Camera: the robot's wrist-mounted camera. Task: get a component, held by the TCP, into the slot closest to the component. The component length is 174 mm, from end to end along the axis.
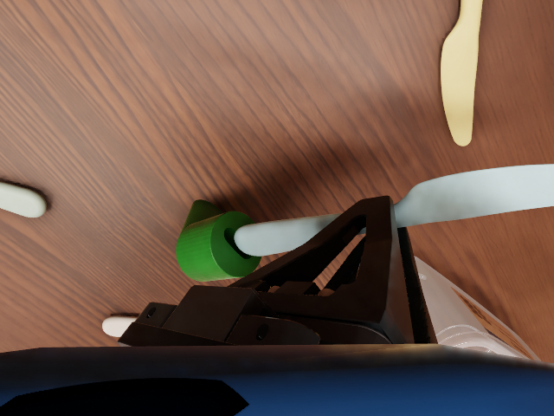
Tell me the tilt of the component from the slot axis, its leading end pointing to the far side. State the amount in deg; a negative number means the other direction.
-9.9
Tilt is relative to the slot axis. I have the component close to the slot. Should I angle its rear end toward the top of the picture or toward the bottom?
Top
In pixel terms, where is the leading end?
(238, 243)
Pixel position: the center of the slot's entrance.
(238, 243)
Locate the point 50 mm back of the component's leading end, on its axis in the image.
(312, 231)
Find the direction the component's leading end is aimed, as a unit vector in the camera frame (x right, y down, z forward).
[-0.81, 0.18, 0.56]
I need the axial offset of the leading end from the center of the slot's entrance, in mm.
0.2 mm
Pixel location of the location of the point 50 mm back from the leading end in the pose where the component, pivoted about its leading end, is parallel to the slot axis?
(301, 229)
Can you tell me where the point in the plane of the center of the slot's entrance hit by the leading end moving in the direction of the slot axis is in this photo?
(237, 243)
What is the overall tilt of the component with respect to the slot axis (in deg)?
10.2 degrees
